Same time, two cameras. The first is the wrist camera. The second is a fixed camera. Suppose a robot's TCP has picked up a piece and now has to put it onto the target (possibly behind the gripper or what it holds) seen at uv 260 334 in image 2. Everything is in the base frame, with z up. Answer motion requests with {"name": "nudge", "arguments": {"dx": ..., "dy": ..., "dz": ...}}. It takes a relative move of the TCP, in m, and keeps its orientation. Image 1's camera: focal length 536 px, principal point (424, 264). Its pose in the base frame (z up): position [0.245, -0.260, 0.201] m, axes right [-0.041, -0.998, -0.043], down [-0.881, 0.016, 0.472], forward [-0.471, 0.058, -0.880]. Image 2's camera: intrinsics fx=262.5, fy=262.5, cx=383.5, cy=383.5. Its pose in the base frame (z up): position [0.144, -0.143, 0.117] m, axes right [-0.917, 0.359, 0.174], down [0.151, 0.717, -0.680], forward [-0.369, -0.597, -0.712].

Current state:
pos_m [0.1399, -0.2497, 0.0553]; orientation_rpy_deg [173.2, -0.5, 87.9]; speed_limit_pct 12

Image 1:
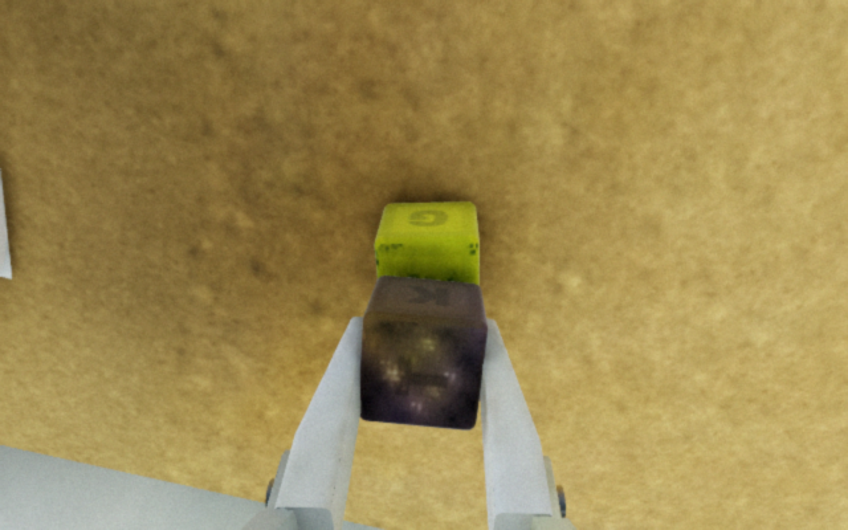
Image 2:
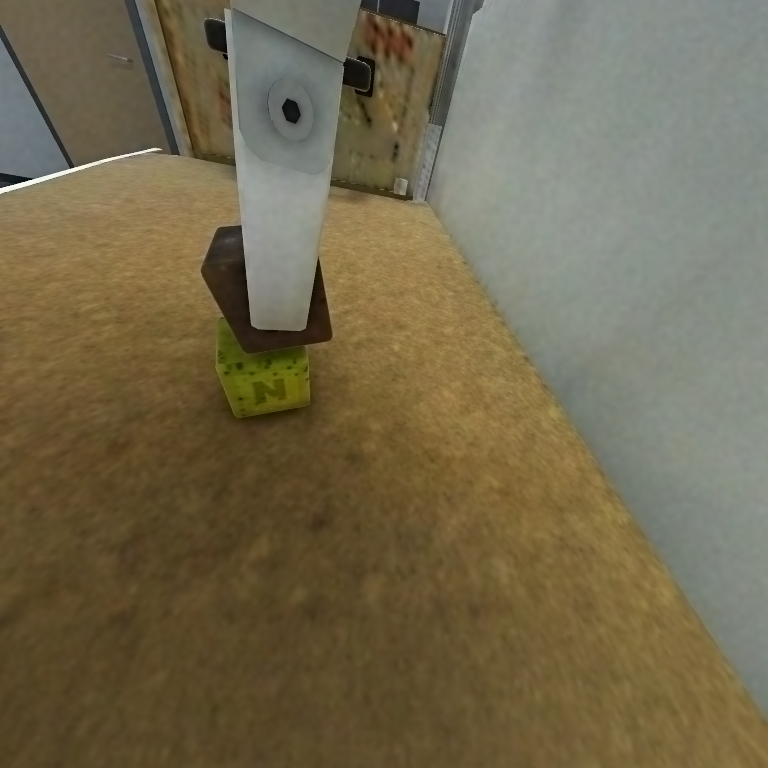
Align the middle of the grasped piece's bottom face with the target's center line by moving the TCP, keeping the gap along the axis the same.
{"name": "nudge", "arguments": {"dx": 0.0128, "dy": -0.0012, "dz": 0.0000}}
